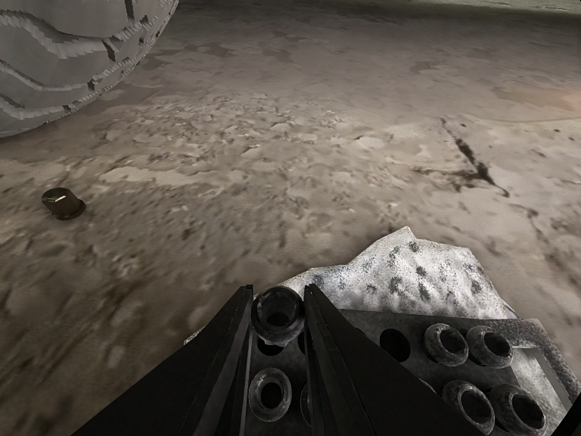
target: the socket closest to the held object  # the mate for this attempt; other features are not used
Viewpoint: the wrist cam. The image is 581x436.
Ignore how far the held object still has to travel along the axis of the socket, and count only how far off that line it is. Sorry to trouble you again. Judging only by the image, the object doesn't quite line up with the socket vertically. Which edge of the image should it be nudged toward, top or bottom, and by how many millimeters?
Top, 4.2 mm
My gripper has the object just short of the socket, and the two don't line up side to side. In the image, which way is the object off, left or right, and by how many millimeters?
Right, 3.9 mm
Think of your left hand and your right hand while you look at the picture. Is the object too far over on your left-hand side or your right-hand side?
It's too far over on the right-hand side.
